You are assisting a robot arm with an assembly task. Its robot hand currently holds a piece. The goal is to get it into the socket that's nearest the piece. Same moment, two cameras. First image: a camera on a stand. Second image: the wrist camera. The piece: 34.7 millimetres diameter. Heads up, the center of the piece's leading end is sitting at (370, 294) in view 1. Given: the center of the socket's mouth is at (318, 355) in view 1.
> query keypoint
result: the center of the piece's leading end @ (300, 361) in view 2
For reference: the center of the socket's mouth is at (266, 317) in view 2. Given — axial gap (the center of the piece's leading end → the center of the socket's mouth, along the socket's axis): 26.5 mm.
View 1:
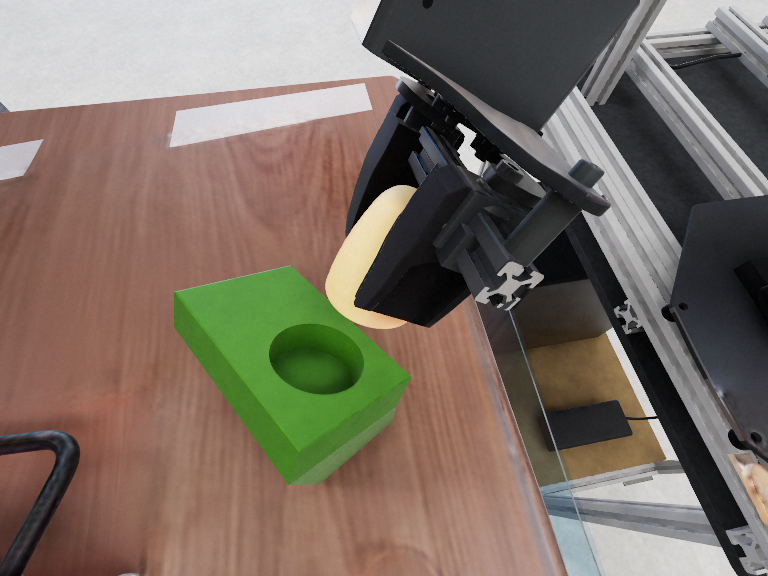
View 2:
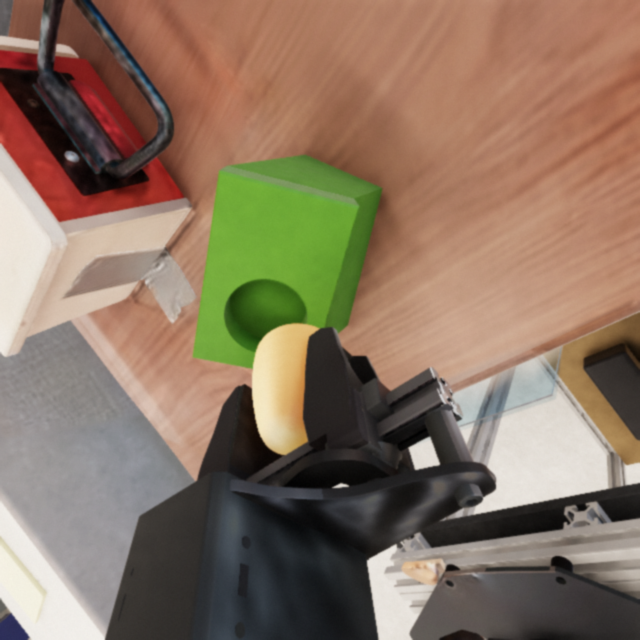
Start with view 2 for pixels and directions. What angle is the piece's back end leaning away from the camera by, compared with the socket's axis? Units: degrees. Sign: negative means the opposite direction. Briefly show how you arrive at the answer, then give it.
Leading end at (300, 361)
30 mm back along its center line: (290, 413)
If it were straight, that would be at (300, 409)
The difference has a component of 5.0 px further from the camera
At about 2.49 px/mm, that's 5.0 / 2.49 = 2.0 mm
Its back end leans asin(2.0 / 30) = 4° that way, so its leading end points nearer to the camera
Final answer: 4
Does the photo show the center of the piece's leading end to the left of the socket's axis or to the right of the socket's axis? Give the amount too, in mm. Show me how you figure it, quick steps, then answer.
Leading end at (300, 361), socket at (266, 317)
Gap along the axis ≈ 26.5 mm
Pushed straight in, it lands at (300, 330)
Its miss has a component of 35.3 px to the right
Scale that way ≈ 2.26 px/mm
Offset = 35.3 / 2.26 = 15.6 mm
Final answer: Right, 15.6 mm
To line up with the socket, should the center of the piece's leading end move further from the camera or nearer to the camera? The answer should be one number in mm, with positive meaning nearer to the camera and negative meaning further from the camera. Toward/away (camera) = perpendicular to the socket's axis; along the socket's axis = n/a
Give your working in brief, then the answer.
View 2: leading end at (300, 361), socket at (266, 317)
View 1: leading end at (370, 294), socket at (318, 355)
Let g be the gap along the axis, d the offset away from view 2's camera, and s the offset to the right in view 2
s ≈ 15.6 mm
In view 2 it looks 14.2 mm out along the axis: 0.43 g + 0.9 d - 0.09 s = 14.2
In view 1 it looks 26.4 mm out along the axis: 0.71 g - 0.37 d + 0.6 s = 26.4
Solving: g = 26.4 mm, d = 4.7 mm
Final answer: 4.7
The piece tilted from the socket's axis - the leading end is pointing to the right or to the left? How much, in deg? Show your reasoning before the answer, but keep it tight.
Leading end at (300, 361)
30 mm back along its center line: (290, 413)
If it were straight, that would be at (300, 409)
The difference has a component of 8.9 px to the left
At about 3.08 px/mm, that's 8.9 / 3.08 = 2.9 mm
Its back end leans asin(2.9 / 30) = 6° that way, so its leading end points to the right
Final answer: Right, 6°
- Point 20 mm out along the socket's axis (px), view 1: (330, 316)
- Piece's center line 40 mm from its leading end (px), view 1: (407, 202)
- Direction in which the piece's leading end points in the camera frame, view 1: [-0.30, 0.72, 0.62]
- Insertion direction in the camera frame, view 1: [-0.30, 0.79, 0.53]
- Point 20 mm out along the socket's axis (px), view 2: (262, 339)
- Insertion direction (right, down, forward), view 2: [-0.04, -0.43, 0.90]
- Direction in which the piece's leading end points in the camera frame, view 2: [0.06, -0.48, 0.88]
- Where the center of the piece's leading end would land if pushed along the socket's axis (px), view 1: (352, 345)
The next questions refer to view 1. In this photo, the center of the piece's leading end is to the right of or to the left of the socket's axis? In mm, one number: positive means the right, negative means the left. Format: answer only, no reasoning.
11.6
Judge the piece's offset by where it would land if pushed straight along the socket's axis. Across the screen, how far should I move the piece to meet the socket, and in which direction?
11.6 mm to the left
